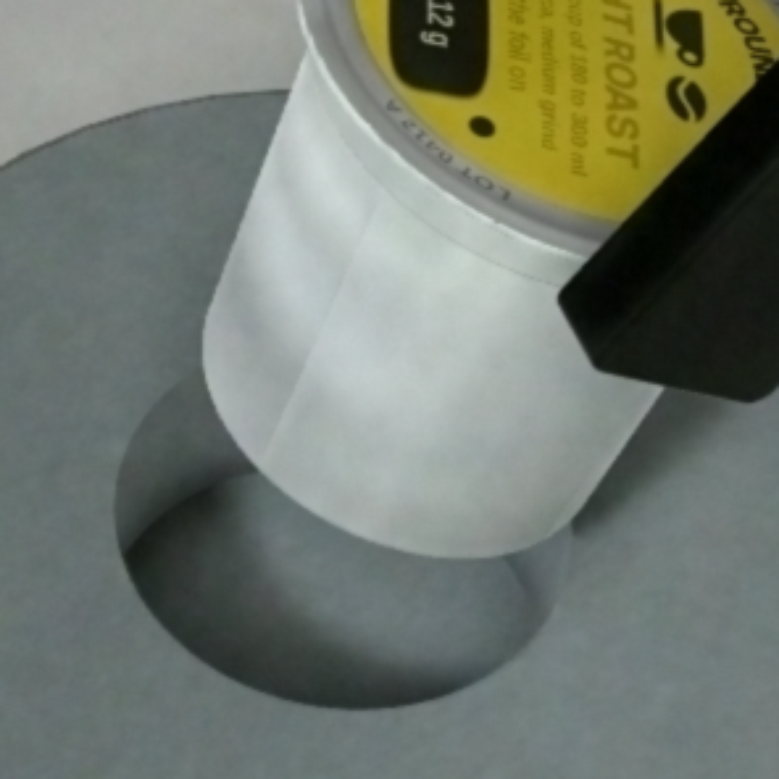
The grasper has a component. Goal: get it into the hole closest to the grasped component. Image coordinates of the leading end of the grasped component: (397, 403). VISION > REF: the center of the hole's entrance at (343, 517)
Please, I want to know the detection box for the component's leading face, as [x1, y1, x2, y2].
[198, 248, 593, 565]
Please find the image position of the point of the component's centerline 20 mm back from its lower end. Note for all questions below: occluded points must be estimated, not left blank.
(478, 248)
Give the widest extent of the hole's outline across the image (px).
460
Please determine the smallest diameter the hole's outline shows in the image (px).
370
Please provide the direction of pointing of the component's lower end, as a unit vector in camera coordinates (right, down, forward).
[-0.34, 0.66, 0.67]
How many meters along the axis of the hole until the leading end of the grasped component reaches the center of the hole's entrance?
0.0100 m
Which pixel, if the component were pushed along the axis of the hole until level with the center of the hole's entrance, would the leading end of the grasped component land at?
(385, 470)
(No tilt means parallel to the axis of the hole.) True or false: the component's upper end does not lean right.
false
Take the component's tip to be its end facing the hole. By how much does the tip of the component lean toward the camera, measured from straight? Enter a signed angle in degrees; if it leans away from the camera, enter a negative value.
10°
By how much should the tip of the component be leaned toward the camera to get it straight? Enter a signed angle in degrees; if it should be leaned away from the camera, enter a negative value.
-10°
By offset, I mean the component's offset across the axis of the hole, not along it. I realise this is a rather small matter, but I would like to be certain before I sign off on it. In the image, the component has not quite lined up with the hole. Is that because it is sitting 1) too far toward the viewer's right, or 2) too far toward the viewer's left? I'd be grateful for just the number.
1
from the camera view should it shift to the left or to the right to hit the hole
to the left
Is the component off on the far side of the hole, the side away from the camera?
Yes
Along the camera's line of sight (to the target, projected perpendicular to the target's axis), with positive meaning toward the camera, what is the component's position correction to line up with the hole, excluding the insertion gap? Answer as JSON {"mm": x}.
{"mm": 5.9}
